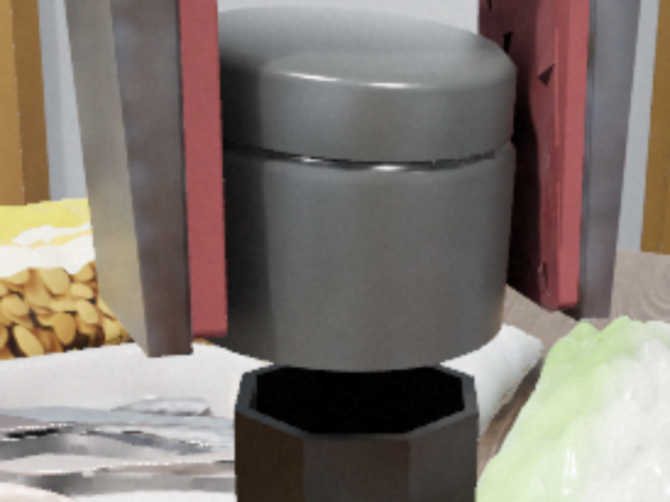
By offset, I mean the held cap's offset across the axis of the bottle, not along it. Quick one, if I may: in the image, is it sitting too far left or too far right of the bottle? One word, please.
left

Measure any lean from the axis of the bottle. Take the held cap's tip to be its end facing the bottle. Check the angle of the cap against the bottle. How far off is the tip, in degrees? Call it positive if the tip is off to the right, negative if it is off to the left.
-2°

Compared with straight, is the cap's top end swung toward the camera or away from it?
The top end is swung toward the camera.

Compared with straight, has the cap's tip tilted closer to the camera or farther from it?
Farther from the camera.

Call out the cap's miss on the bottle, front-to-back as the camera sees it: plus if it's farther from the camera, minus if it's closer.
-2.6 mm

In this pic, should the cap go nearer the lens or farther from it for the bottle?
Farther

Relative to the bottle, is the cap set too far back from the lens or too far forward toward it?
Too far forward toward the lens, 2.6 mm.
